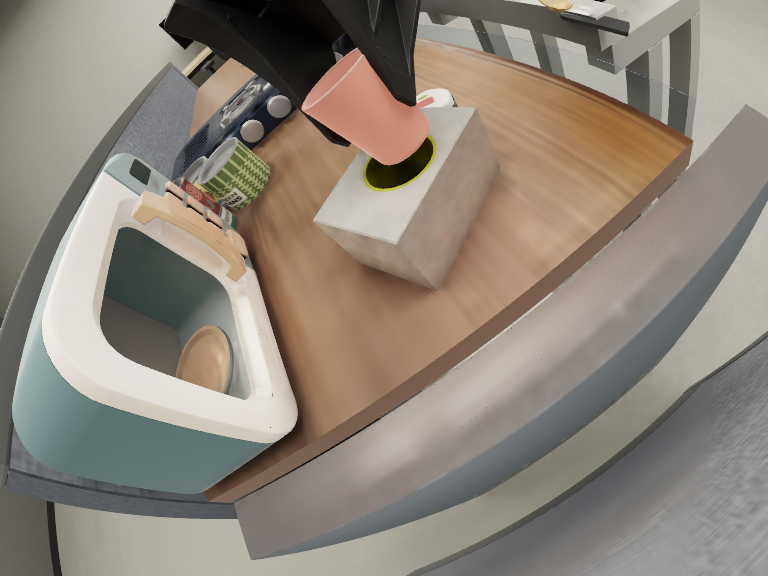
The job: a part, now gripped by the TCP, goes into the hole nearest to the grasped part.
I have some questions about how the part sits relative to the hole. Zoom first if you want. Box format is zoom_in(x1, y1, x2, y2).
zoom_in(310, 0, 500, 190)
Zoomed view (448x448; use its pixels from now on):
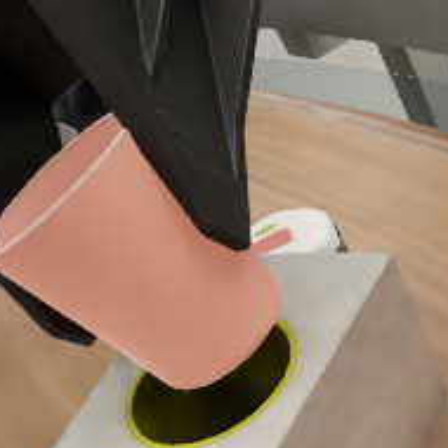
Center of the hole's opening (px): (208, 376)
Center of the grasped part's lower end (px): (226, 336)
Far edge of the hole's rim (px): (182, 336)
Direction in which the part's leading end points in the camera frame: [0.66, 0.43, 0.61]
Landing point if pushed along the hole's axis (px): (240, 356)
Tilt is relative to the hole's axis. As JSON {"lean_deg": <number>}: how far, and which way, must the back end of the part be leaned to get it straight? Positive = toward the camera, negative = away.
{"lean_deg": 9}
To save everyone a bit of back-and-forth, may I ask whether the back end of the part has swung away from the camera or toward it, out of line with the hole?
Away
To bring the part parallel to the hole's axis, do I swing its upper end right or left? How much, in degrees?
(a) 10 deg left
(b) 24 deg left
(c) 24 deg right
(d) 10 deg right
d
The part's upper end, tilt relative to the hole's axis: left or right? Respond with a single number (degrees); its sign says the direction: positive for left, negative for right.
+10
